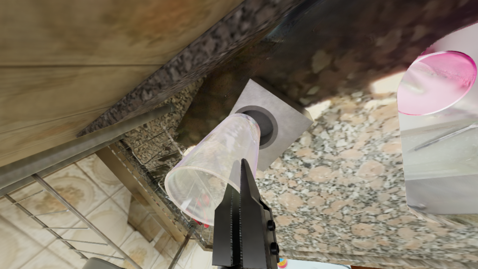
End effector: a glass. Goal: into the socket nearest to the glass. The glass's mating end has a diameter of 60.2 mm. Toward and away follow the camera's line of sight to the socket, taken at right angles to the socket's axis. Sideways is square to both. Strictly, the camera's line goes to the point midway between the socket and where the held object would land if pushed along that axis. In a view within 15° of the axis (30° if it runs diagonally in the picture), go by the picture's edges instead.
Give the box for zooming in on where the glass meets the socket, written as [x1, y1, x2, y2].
[150, 60, 310, 220]
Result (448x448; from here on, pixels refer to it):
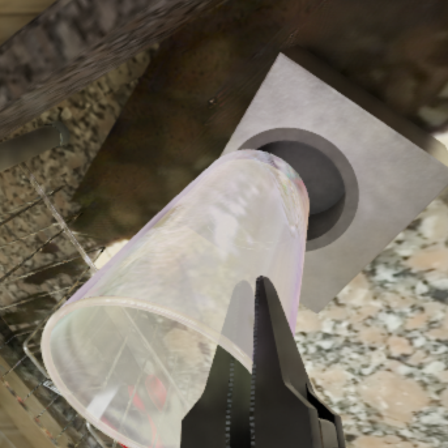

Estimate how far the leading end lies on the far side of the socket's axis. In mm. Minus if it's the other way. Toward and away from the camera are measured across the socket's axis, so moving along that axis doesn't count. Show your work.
Leading end at (254,199), socket at (288,194)
Gap along the axis ≈ 25.1 mm
Pushed straight in, it lands at (266,180)
Its miss has a component of 1.1 px to the near side
Scale that way ≈ 1.61 px/mm
Offset = 1.1 / 1.61 = 0.7 mm
Answer: -0.7

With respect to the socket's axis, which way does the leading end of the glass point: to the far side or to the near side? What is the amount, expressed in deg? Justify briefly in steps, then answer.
If it were straight, the glass would be seen about 30° from end-on
It's seen about 32° from end-on
Its back end leans 32 - 30 = 2° to the far side, so its leading end points to the near side
Answer: 2° to the near side

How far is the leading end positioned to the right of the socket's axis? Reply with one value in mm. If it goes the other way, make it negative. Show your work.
Leading end at (254,199), socket at (288,194)
Gap along the axis ≈ 25.1 mm
Pushed straight in, it lands at (266,180)
Its miss has a component of 25.5 px left
Scale that way ≈ 1.79 px/mm
Offset = 25.5 / 1.79 = 14.2 mm
Answer: -14.2

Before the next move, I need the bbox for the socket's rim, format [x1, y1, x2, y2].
[236, 140, 345, 241]

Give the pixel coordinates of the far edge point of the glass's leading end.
(234,237)

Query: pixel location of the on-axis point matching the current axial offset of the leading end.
(278,214)
